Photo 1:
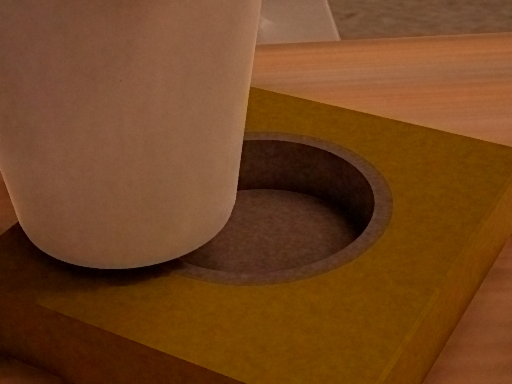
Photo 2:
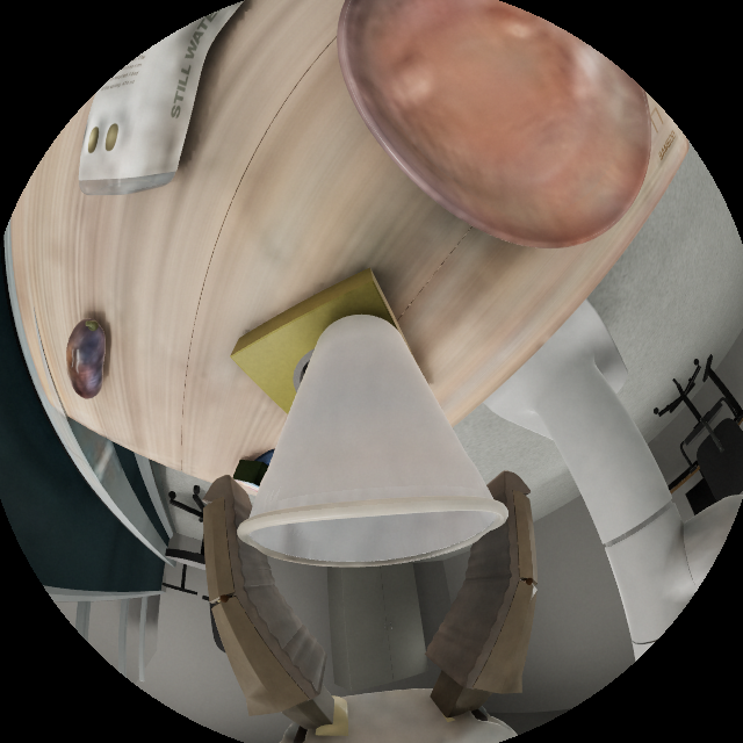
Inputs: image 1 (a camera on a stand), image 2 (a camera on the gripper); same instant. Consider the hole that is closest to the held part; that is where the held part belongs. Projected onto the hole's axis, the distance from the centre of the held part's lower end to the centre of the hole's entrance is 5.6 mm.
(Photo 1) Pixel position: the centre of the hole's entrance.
(255, 199)
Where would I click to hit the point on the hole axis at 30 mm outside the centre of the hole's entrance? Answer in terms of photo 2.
(344, 412)
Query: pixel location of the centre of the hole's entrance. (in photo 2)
(344, 383)
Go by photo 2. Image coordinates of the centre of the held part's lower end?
(360, 352)
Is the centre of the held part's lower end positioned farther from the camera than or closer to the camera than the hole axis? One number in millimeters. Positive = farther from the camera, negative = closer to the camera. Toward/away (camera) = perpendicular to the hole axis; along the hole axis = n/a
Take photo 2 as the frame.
-35
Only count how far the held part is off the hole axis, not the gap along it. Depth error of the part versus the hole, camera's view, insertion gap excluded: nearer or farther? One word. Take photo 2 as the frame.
nearer
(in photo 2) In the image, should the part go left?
Yes
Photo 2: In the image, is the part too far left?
No
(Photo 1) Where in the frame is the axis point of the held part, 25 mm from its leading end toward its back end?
(120, 128)
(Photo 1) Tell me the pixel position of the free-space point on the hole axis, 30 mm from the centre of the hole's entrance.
(251, 110)
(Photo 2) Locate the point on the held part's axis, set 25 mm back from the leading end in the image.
(362, 376)
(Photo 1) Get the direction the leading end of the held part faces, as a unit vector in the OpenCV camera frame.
[0.02, 0.83, 0.55]
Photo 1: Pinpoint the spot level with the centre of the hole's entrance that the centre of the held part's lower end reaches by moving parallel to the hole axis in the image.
(130, 220)
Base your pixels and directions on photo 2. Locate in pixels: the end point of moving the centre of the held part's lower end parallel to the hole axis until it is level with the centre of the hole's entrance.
(360, 347)
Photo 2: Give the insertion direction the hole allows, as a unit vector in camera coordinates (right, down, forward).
[-0.09, -0.66, 0.75]
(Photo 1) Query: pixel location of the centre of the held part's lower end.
(128, 204)
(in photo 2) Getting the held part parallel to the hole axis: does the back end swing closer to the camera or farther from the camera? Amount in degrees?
0°
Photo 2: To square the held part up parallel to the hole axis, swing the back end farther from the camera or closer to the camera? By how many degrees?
0°
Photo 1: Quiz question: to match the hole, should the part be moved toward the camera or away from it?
Away from it
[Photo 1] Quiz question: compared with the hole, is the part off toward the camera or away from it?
Toward it
